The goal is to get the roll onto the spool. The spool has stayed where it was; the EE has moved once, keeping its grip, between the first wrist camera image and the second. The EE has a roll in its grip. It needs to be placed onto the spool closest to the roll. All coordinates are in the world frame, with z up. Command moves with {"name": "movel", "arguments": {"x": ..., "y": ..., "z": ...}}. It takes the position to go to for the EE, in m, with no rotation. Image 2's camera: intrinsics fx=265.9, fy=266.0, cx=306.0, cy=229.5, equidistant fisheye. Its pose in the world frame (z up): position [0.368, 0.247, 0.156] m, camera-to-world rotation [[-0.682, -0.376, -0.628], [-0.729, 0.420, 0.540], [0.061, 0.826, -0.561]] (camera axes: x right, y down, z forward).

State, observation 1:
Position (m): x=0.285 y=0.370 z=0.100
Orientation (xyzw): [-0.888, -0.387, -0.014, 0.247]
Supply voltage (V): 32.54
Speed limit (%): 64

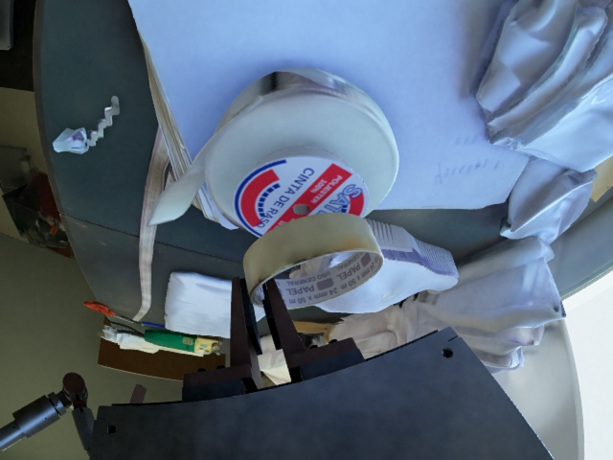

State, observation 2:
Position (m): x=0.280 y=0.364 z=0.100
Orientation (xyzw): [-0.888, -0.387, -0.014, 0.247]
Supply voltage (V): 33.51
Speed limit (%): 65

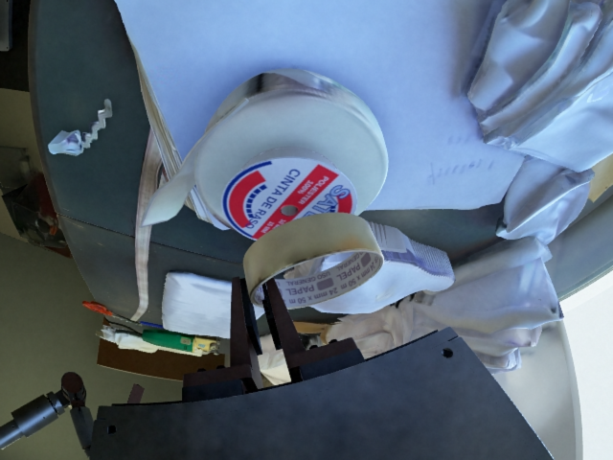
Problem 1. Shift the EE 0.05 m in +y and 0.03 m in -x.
{"name": "movel", "arguments": {"x": 0.250, "y": 0.414, "z": 0.100}}
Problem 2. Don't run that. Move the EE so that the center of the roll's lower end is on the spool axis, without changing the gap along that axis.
{"name": "movel", "arguments": {"x": 0.301, "y": 0.359, "z": 0.100}}
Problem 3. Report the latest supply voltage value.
33.51 V
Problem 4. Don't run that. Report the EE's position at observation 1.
x=0.285 y=0.370 z=0.100
